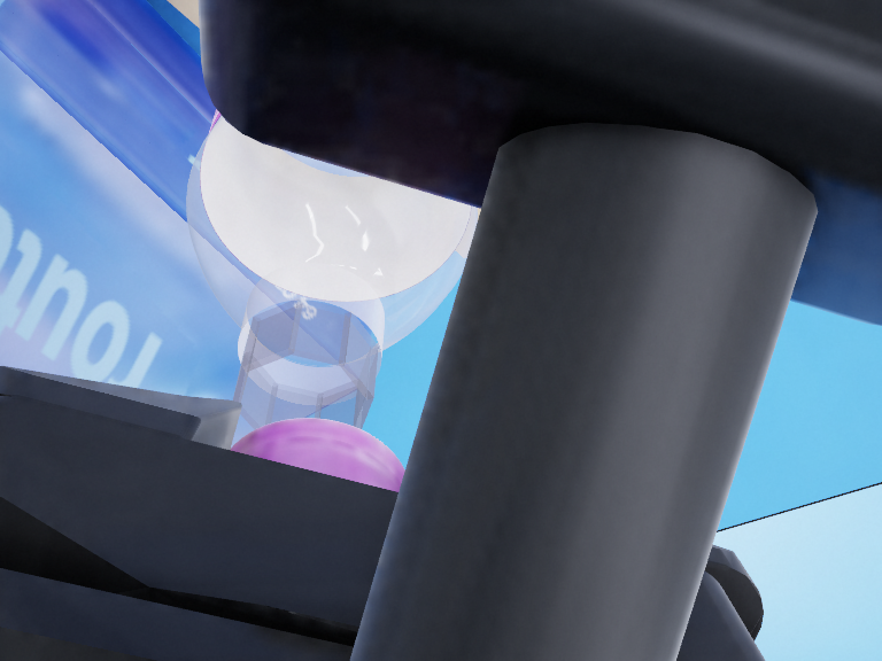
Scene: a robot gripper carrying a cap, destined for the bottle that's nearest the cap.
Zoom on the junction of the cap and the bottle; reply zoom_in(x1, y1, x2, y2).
zoom_in(90, 270, 480, 660)
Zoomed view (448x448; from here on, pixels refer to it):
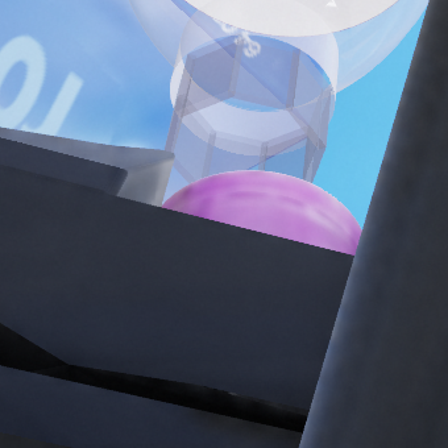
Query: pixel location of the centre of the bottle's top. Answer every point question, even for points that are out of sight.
(244, 151)
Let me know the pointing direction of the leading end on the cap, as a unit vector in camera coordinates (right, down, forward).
[0.00, -0.60, 0.80]
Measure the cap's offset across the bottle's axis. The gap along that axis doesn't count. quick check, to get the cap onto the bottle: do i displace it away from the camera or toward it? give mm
away from the camera, 2.2 mm
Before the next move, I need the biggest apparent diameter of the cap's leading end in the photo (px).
221
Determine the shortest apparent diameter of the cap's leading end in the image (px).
156
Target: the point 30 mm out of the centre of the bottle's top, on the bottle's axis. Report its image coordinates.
(218, 312)
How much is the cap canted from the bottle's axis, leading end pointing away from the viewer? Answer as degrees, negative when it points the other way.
4.8
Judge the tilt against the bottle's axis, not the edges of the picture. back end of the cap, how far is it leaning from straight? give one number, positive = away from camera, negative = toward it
-4.8°
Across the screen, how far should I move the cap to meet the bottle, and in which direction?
4.0 mm to the left
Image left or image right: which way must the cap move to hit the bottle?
Image left
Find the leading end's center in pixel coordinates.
(257, 251)
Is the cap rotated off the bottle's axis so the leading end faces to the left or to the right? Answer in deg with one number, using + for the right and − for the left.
0.0
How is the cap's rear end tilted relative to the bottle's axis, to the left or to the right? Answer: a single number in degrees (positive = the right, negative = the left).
0.0
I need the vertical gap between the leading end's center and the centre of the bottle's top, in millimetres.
20.7
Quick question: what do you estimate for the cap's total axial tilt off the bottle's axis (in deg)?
4.8
